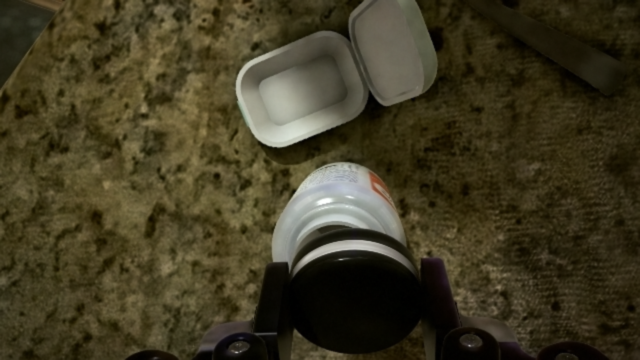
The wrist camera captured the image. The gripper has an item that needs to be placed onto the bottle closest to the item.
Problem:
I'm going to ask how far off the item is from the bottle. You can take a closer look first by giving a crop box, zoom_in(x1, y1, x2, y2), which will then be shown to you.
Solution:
zoom_in(210, 90, 480, 360)
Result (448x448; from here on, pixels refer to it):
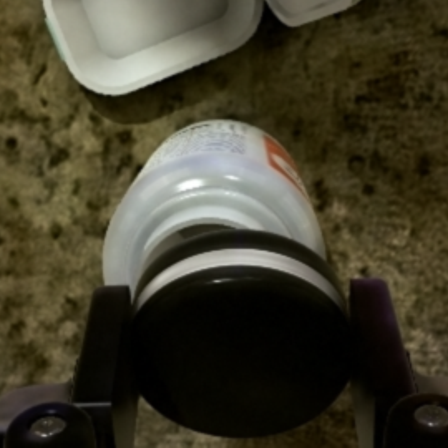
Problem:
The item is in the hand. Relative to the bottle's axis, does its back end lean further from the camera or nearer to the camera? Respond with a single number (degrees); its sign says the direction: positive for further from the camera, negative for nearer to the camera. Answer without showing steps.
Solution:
26
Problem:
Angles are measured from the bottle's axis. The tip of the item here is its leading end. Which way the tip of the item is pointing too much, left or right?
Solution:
It points too much to the left.
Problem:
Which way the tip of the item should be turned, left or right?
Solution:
It should be turned to the right.
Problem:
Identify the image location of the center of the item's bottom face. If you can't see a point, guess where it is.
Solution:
(238, 310)
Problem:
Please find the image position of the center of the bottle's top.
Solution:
(209, 295)
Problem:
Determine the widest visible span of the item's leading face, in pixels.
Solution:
213
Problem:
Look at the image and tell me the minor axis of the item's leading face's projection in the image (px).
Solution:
157
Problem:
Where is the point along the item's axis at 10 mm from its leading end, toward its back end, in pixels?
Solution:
(239, 349)
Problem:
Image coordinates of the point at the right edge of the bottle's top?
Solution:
(289, 301)
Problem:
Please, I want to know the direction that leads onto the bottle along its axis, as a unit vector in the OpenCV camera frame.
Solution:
[0.06, -0.13, 0.99]
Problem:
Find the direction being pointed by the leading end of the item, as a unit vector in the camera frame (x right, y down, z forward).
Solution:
[0.04, -0.56, 0.83]
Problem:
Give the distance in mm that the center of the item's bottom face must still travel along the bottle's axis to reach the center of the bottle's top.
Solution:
10 mm
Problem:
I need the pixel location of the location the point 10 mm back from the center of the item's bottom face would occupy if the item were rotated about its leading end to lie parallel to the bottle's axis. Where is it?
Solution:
(238, 327)
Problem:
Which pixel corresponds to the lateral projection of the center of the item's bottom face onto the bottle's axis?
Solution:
(207, 311)
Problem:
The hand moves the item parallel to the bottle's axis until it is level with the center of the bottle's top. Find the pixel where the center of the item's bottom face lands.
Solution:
(239, 294)
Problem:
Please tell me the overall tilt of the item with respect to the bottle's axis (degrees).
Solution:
26
